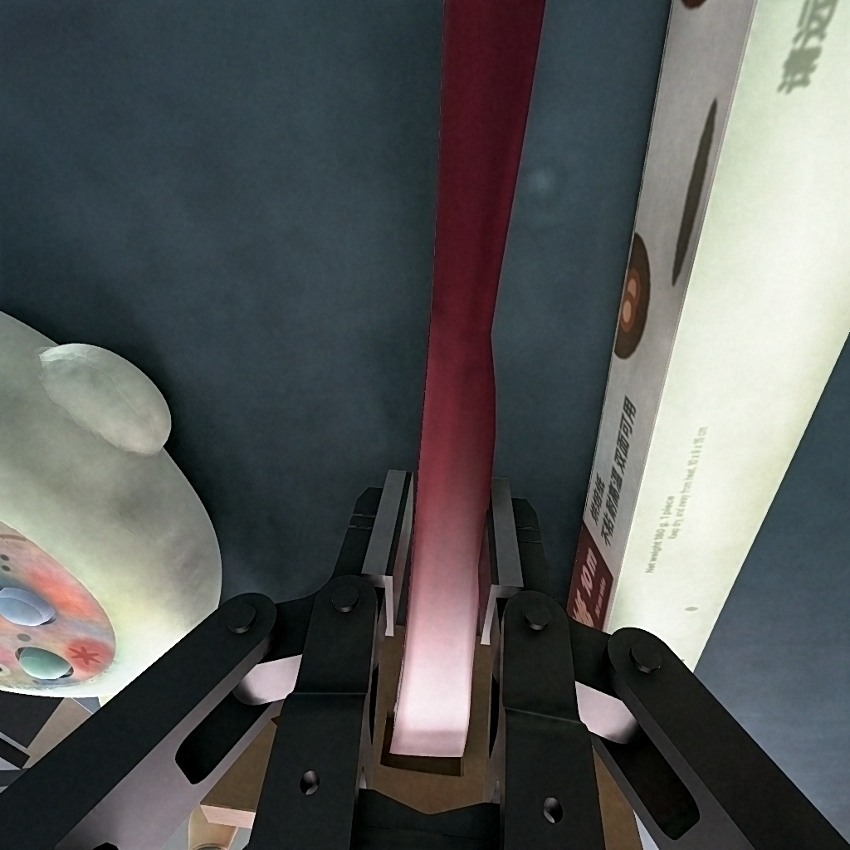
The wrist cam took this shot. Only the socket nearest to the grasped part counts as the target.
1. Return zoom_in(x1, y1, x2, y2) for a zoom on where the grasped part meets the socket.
zoom_in(290, 550, 560, 820)
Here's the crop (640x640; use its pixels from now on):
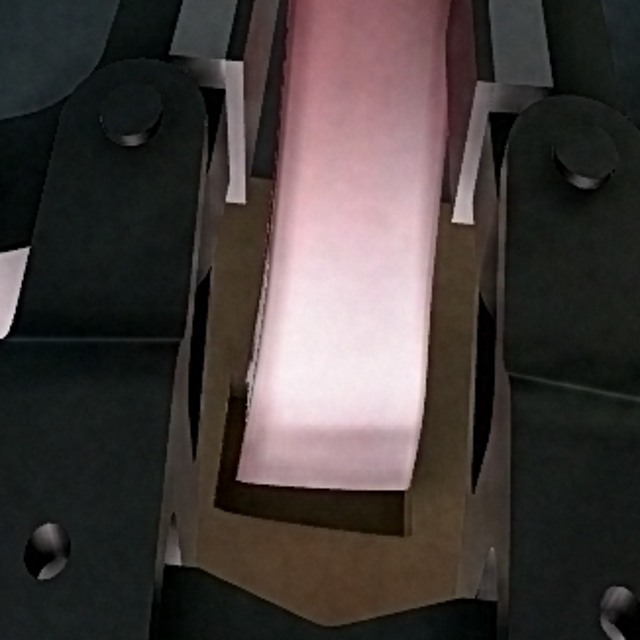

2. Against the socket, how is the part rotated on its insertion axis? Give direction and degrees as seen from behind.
Anticlockwise 3°

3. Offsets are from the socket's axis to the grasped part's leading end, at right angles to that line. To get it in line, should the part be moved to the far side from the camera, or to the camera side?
To the camera side, 2 mm.

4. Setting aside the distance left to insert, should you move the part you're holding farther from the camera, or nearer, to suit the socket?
Nearer

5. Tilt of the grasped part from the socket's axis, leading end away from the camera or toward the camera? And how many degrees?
away, 1°

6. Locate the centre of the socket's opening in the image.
(316, 451)

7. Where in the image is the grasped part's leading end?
(323, 430)

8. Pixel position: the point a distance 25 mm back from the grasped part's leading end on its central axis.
(329, 368)

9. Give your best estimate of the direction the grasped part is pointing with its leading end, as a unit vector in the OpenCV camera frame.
[-0.04, 0.84, 0.55]

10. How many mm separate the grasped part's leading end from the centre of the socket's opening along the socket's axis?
4 mm

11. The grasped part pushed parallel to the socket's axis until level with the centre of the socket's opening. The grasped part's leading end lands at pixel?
(321, 441)
